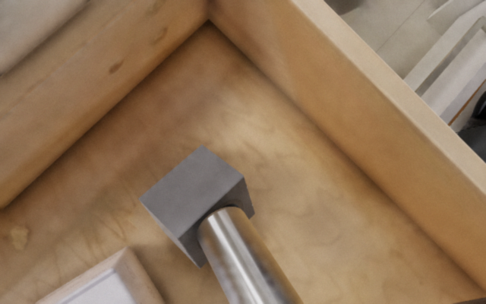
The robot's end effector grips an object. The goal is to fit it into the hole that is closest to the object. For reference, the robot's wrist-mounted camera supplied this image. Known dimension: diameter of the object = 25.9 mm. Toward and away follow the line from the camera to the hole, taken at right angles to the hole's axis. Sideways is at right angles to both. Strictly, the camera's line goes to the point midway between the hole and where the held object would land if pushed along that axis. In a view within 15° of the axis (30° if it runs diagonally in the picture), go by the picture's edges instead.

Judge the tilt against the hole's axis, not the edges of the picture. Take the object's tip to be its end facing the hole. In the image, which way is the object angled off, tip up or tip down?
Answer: Tip up
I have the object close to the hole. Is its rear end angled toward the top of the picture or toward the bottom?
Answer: Bottom
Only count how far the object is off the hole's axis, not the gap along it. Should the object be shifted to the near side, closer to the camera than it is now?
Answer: No
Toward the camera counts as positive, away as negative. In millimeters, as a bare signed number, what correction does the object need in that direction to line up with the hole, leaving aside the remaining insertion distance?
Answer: -13.2
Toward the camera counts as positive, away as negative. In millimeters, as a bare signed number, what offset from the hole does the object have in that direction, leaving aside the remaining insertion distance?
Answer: 13.2
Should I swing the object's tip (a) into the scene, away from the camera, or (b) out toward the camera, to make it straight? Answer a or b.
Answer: b
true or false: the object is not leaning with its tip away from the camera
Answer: false
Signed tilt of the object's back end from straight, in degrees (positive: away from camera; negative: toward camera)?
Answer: -7°
